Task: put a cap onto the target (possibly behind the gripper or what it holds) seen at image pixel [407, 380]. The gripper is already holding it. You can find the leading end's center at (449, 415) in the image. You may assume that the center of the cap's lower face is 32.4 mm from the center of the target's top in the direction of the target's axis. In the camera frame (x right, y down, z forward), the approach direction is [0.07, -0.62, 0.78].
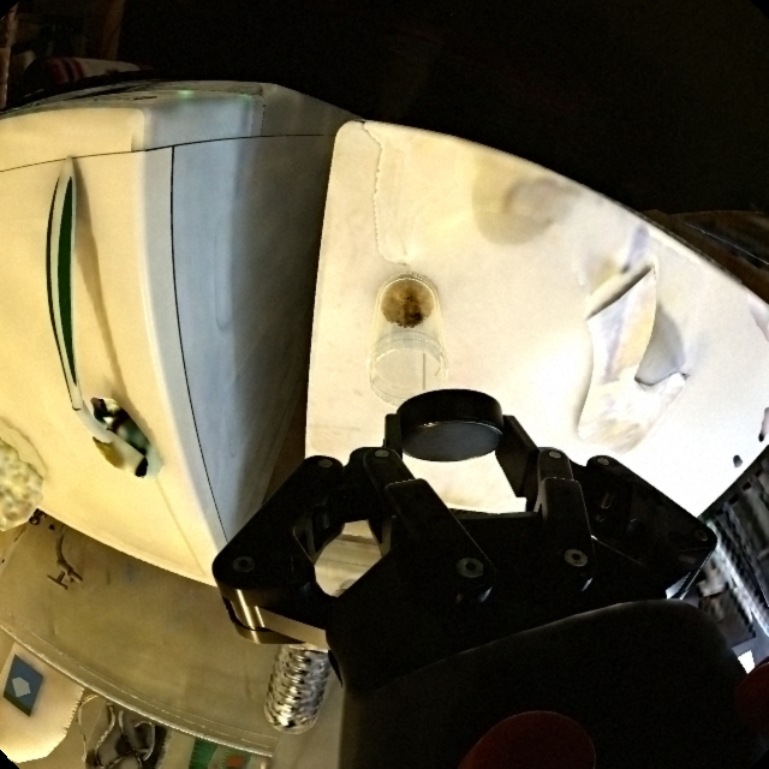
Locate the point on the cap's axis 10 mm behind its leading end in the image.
(450, 435)
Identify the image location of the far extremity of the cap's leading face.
(446, 437)
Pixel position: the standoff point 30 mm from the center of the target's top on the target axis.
(405, 418)
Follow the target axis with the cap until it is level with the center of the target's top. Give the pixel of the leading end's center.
(445, 374)
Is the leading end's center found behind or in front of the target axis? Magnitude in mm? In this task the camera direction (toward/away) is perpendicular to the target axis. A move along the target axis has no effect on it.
3 mm in front
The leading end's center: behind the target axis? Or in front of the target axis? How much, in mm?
3 mm in front
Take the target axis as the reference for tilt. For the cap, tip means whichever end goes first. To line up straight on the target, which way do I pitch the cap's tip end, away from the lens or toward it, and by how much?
Away from the lens, 20°
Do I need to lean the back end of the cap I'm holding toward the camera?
Yes.
